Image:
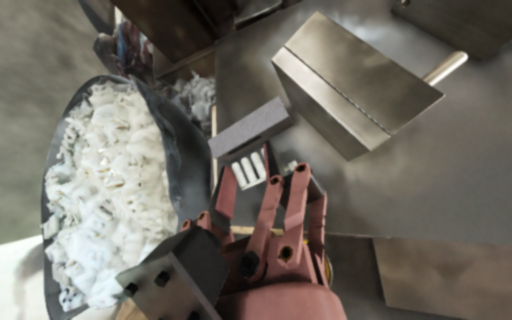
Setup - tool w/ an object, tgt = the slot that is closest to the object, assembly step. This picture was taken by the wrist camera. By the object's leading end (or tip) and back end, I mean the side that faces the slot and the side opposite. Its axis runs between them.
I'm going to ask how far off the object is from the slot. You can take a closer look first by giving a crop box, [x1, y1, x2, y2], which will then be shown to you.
[180, 90, 290, 200]
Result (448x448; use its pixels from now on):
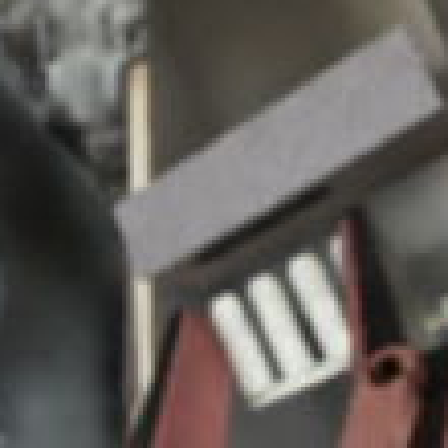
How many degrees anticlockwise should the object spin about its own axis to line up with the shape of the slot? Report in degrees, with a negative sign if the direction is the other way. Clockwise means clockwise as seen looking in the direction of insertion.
-1
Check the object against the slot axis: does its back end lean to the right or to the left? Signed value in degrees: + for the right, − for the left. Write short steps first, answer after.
Leading end at [279, 268]
30 mm back along its center line: [324, 371]
If it were straight, that would be at [323, 371]
The difference has a component of 0.9 px to the right
At about 3.81 px/mm, that's 0.9 / 3.81 = 0.2 mm
Its back end leans asin(0.2 / 30) = 0° that way
=> 0
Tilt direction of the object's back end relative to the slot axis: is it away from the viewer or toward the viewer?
away
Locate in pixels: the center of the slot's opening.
[261, 226]
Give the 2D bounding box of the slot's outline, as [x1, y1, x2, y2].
[193, 186, 331, 263]
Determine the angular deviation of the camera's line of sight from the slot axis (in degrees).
71°
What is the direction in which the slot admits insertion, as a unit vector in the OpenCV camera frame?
[-0.39, -0.90, 0.21]
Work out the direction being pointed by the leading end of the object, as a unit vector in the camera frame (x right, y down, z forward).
[-0.40, -0.91, 0.15]
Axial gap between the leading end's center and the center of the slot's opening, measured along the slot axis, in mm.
20.0 mm
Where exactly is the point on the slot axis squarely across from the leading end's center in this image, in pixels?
[285, 284]
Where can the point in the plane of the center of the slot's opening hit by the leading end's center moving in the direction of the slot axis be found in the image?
[252, 204]
